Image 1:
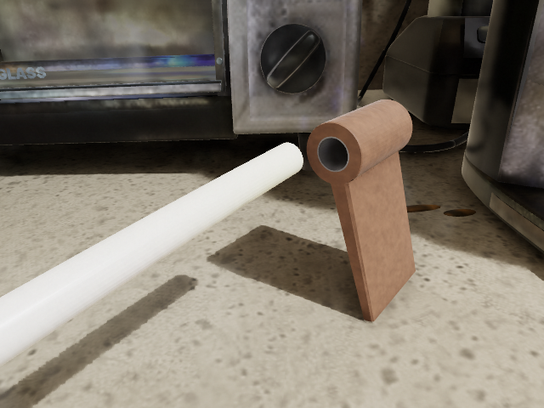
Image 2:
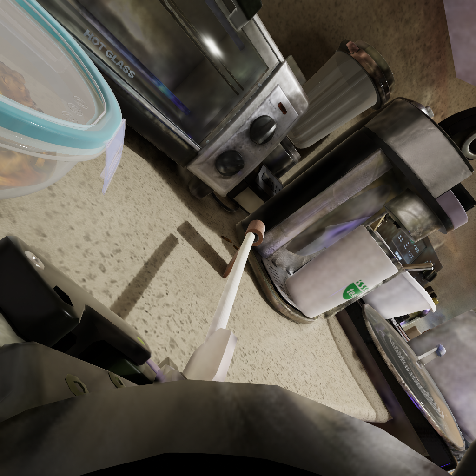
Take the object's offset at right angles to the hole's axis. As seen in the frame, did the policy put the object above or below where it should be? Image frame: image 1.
Above
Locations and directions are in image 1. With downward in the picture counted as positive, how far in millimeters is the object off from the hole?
-5.2 mm
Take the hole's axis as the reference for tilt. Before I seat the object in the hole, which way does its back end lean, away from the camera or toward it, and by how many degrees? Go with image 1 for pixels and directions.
Away from the camera, by 3 degrees.
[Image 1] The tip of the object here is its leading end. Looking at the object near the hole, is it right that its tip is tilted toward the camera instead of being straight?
Yes
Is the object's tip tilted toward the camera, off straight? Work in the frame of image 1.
Yes.
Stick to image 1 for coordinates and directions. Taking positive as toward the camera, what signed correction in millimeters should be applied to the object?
+3.9 mm
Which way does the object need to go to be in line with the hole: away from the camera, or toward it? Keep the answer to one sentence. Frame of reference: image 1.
It needs to go toward the camera.
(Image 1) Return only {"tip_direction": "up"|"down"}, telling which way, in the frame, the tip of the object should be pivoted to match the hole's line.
{"tip_direction": "down"}
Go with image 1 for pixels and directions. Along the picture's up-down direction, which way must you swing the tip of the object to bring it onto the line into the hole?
Downward
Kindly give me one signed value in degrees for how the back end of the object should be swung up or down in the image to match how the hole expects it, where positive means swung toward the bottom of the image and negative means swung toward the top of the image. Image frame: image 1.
-3°
